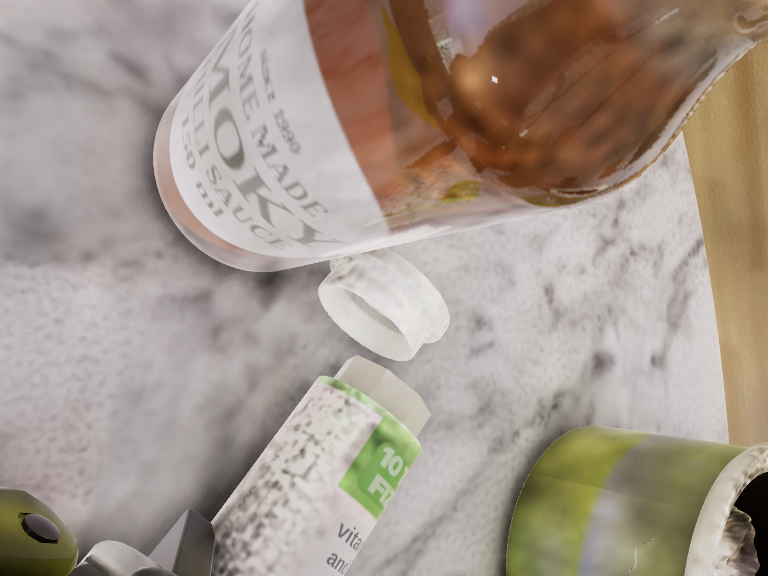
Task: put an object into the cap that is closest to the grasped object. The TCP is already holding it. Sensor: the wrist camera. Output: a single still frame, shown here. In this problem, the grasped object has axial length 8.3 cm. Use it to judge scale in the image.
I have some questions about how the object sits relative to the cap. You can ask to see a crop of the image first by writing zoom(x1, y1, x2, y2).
zoom(120, 106, 590, 576)
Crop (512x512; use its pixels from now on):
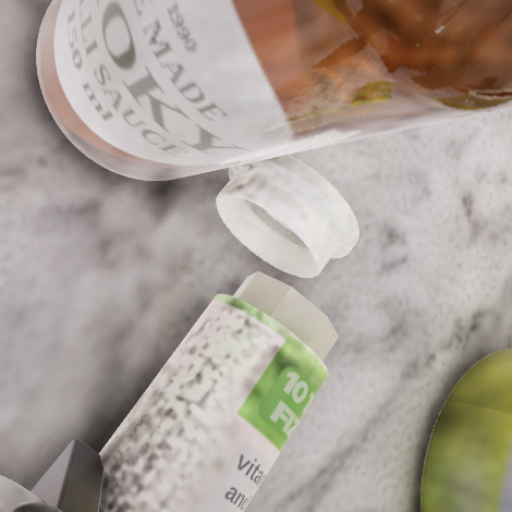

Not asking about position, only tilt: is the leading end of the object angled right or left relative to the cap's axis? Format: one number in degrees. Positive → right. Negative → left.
-1

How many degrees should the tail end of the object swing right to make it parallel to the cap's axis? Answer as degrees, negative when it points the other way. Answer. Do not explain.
-1

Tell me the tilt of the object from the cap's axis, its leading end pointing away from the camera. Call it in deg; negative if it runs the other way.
-1

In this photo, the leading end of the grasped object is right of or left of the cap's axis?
right
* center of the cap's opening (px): (266, 237)
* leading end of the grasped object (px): (292, 305)
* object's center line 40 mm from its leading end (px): (177, 470)
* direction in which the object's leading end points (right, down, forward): [0.56, -0.73, 0.39]
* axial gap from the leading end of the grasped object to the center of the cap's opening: 8.5 mm
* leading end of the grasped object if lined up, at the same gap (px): (243, 266)
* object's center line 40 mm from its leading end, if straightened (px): (175, 468)
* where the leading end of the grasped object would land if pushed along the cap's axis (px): (313, 275)
